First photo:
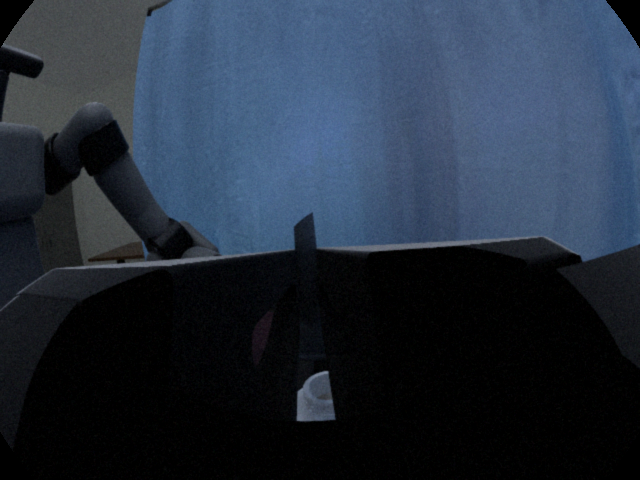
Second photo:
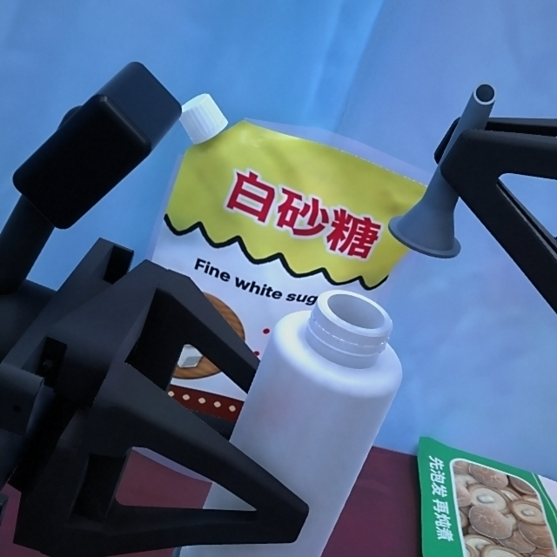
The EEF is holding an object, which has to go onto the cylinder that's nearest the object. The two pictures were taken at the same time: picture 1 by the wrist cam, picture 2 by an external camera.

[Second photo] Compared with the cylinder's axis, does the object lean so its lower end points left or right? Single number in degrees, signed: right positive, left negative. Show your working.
Lower end at [423, 238]
30 mm back along its center line: [461, 148]
If it were straight, that would be at [464, 149]
The difference has a component of 2.4 px left
At about 3.53 px/mm, that's 2.4 / 3.53 = 0.7 mm
Its rear end leans asin(0.7 / 30) = 1° that way, so its lower end points right
Answer: 1
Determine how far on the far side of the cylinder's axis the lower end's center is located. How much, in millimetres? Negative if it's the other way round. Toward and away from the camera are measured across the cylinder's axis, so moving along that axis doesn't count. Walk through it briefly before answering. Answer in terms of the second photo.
The second photo: lower end at [423, 238], cylinder at [356, 310]
The first photo: lower end at [313, 343], cylinder at [328, 386]
Let g be the gap along the axis, d the offset away from the second photo's camera, and s the offset to the right in the second photo
s ≈ 9.7 mm
In the second photo it looks 27.7 mm out along the axis: 0.89 g + 0.45 d - 0.01 s = 27.7
In the first photo it looks -4.5 mm across the axis (right is positive): 0.95 d - 0.31 s = -4.5
Solving: g = 32.0 mm, d = -1.6 mm
Answer: -1.6
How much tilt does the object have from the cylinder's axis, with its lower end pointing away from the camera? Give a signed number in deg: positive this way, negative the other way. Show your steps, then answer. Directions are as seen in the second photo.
If it were straight, the object would be seen about 67° from end-on
It's seen about 68° from end-on
Its rear end leans 68 - 67 = 1° away from the camera, so its lower end points toward the camera
Answer: -1
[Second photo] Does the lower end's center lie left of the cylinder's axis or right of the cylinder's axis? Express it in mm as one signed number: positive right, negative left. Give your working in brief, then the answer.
Lower end at [423, 238], cylinder at [356, 310]
Gap along the axis ≈ 32.0 mm
Pushed straight on, it lands at [384, 325]
Its miss has a component of 31.5 px right
Scale that way ≈ 3.25 px/mm
Offset = 31.5 / 3.25 = 9.7 mm
Answer: 9.7
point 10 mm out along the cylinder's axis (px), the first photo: [327, 370]
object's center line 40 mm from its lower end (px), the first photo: [305, 241]
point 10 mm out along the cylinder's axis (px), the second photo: [367, 284]
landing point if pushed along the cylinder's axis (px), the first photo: [319, 399]
